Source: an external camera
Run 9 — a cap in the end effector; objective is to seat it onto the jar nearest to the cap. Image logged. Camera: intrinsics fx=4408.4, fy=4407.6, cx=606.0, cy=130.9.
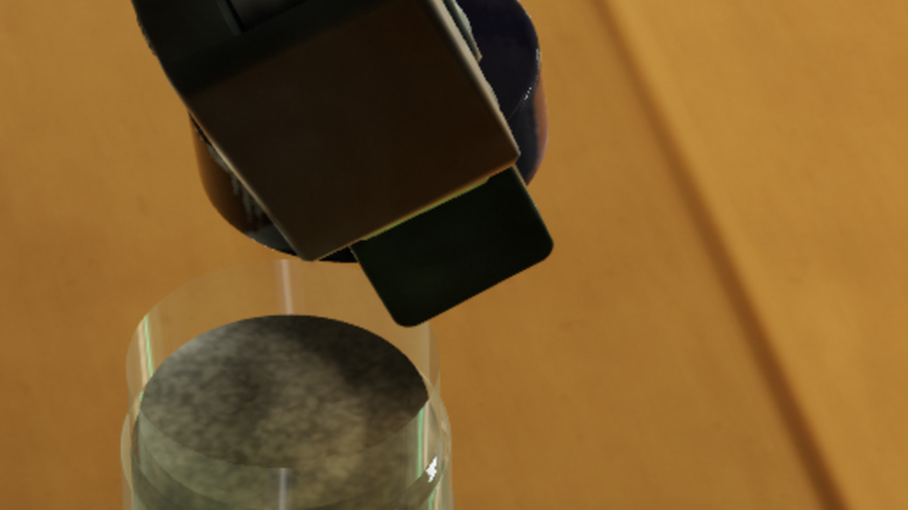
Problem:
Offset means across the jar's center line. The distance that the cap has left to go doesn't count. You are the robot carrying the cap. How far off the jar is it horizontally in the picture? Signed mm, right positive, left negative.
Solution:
+12.0 mm

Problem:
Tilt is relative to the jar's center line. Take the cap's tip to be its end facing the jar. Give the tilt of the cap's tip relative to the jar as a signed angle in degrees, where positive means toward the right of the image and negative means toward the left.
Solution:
+6°

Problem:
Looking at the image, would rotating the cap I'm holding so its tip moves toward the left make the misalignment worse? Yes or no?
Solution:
No

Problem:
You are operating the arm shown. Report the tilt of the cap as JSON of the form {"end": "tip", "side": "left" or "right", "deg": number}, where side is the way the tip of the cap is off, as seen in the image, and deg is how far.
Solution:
{"end": "tip", "side": "right", "deg": 6}

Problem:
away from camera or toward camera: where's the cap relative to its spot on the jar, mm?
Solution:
away from camera, 19.5 mm

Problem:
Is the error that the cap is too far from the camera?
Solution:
Yes

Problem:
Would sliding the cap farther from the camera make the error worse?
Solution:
Yes

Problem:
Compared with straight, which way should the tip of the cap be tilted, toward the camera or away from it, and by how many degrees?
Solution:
Toward the camera, 4°
